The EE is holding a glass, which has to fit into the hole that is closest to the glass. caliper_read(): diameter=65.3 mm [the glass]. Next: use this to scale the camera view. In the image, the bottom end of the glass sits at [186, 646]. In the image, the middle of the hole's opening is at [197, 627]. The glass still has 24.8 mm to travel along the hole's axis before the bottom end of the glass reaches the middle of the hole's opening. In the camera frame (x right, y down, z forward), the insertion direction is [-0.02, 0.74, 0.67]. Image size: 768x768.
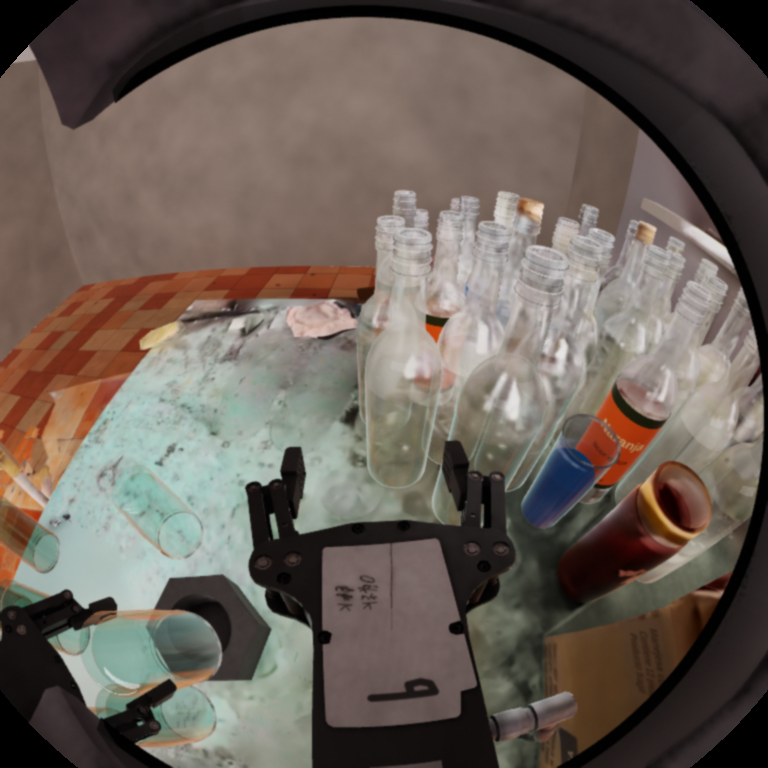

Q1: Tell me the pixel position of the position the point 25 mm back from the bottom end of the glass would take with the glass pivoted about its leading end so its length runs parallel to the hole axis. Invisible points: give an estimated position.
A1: [171, 642]
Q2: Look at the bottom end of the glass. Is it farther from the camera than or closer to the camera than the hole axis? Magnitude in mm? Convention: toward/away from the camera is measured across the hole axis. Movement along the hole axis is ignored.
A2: 5.7 mm closer
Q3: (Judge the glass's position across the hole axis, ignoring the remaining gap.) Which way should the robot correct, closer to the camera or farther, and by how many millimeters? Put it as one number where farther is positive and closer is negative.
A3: +5.7 mm
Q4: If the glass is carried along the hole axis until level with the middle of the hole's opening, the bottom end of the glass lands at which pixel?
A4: [199, 649]
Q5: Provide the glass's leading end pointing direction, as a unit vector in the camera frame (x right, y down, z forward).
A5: [-0.12, 0.61, 0.78]
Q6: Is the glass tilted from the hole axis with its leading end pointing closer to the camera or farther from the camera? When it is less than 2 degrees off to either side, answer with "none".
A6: farther
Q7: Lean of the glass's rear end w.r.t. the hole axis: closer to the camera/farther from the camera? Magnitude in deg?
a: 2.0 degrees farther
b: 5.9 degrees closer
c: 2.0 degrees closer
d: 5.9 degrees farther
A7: b
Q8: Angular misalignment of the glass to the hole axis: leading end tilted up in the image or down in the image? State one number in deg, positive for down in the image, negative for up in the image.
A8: -9.4
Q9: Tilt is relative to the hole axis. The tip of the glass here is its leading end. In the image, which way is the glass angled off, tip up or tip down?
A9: Tip up
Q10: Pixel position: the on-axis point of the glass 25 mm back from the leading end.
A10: [173, 648]
